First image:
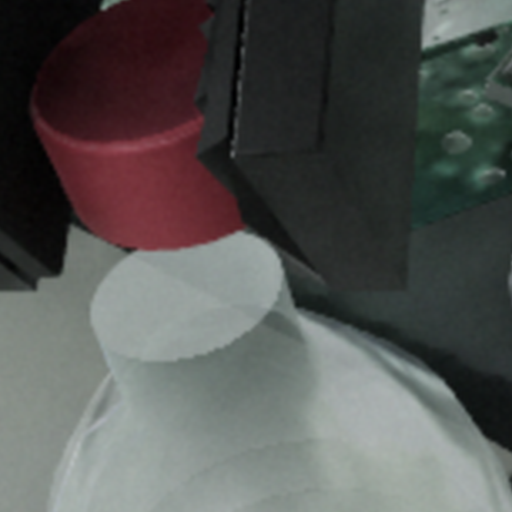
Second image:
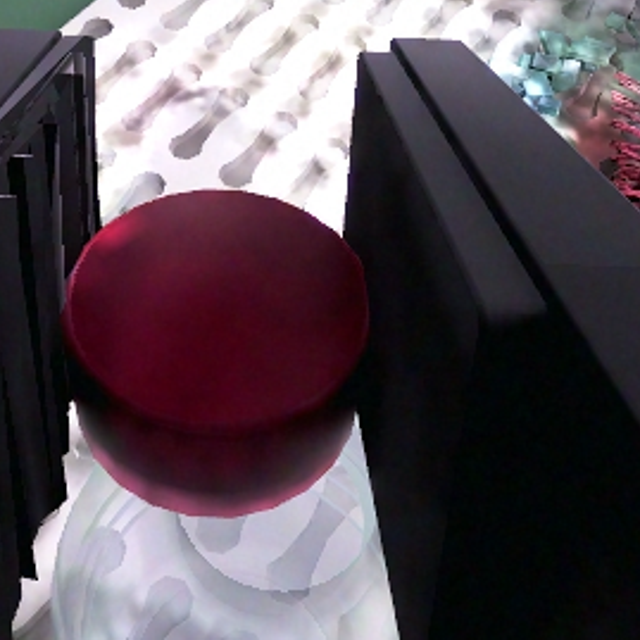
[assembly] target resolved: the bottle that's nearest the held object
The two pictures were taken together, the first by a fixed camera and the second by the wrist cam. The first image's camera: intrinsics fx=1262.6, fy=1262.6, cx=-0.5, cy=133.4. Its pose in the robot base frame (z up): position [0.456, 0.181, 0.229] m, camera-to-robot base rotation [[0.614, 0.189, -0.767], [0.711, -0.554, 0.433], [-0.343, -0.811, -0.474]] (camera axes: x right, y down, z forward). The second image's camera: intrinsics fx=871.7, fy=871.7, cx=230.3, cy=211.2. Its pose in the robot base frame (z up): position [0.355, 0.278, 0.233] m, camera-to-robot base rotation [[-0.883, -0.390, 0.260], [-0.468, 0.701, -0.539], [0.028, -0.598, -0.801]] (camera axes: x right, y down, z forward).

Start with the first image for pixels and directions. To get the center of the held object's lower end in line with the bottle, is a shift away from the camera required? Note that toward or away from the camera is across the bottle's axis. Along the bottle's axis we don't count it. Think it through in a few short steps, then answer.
The first image: leading end at [193, 164], bottle at [184, 290]
The second image: leading end at [216, 388], bottle at [277, 481]
Let g be the gap along the axis, d the offset away from the first image's camera, and s the offset to the right in the first image
s ≈ 5.3 mm
In the first image it looks 11.5 mm out along the axis: 0.79 g + 0.61 d - 0.01 s = 11.5
In the second image it looks 6.7 mm out along the axis: 0.34 g - 0.74 d - 0.58 s = 6.7
Solving: g = 18.3 mm, d = -4.8 mm
Answer: Yes
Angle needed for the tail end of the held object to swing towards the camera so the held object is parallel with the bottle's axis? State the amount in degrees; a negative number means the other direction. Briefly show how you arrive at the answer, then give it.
If it were straight, the held object would be seen about 57° from end-on
It's seen about 51° from end-on
Its tail end leans 57 - 51 = 6° towards the camera, so its leading end points away from the camera
Answer: -6
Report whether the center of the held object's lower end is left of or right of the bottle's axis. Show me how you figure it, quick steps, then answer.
Leading end at [193, 164], bottle at [184, 290]
Gap along the axis ≈ 18.3 mm
Pushed straight on, it lands at [239, 301]
Its miss has a component of 48.4 px right
Scale that way ≈ 9.22 px/mm
Offset = 48.4 / 9.22 = 5.2 mm
Answer: Right
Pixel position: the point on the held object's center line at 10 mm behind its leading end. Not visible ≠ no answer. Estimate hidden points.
[162, 89]
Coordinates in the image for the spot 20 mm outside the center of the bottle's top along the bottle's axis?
[131, 145]
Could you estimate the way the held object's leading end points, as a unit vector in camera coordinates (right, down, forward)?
[0.38, 0.73, 0.56]
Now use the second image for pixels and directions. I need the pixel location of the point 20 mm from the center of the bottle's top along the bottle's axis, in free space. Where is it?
[293, 402]
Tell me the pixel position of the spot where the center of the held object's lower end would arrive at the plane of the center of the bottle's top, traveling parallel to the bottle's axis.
[214, 462]
